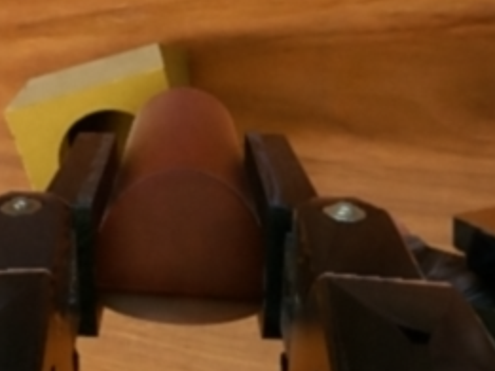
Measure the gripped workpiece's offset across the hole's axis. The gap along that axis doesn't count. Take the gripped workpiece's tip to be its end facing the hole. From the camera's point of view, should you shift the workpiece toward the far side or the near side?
The far side

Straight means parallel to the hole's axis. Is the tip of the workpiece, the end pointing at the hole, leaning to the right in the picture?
Yes

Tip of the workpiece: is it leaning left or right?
Right.

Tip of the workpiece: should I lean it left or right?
Left.

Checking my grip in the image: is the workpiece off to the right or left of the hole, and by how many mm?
Right, 19 mm

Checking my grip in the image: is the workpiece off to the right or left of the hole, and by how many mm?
Right, 19 mm
